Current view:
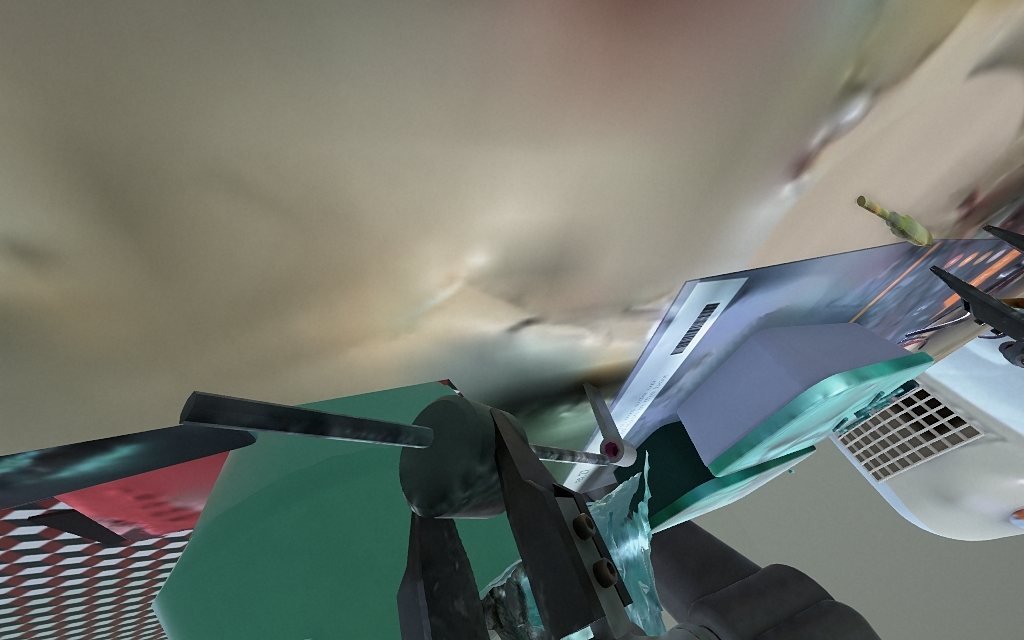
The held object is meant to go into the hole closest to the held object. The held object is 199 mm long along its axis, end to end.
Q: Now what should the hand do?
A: Move the held object 7.4 mm toward the top of the picture and 2.2 mm to the far side. Then push it straight in.
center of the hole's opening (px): (611, 449)
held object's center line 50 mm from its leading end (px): (560, 448)
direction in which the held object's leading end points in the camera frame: [0.61, 0.38, 0.69]
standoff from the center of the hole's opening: 12.2 mm
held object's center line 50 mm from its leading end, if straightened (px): (563, 450)
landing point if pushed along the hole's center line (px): (612, 462)
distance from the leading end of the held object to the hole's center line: 7.8 mm
